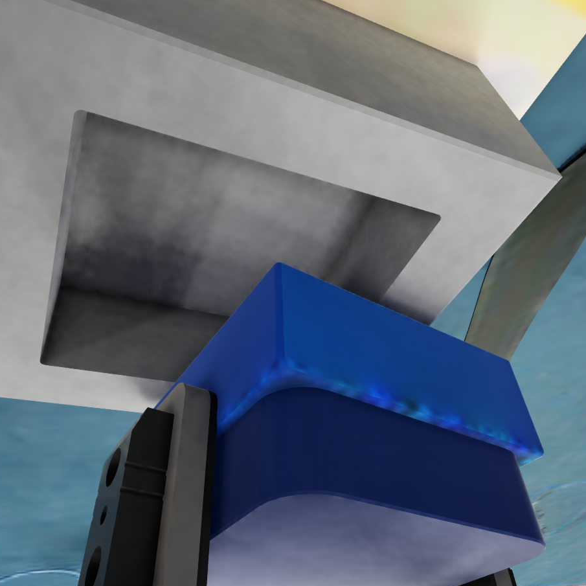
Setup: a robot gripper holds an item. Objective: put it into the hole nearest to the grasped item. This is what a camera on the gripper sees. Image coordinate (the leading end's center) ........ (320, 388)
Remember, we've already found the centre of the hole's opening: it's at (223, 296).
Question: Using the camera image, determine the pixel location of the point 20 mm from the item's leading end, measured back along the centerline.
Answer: (327, 467)
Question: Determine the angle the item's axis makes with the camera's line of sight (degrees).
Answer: 57
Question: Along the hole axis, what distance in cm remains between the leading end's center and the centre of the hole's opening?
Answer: 0.57 cm
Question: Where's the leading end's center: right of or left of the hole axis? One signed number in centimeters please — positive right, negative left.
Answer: +1.93
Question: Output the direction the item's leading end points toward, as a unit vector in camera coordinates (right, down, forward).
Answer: [-0.04, -0.73, 0.68]
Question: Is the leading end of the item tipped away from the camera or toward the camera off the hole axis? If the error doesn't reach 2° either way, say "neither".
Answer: neither
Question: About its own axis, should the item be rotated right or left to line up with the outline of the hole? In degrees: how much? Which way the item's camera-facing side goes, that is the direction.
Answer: 10° left
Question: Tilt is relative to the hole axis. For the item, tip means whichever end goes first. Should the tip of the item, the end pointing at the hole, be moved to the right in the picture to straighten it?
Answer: No
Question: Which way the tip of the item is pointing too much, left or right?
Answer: It points too much to the right.
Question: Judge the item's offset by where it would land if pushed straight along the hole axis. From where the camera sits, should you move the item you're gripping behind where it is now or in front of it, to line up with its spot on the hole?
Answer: In front
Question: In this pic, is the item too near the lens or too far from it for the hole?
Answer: Too far
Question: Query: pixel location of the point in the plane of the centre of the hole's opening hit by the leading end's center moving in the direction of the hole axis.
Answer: (316, 368)
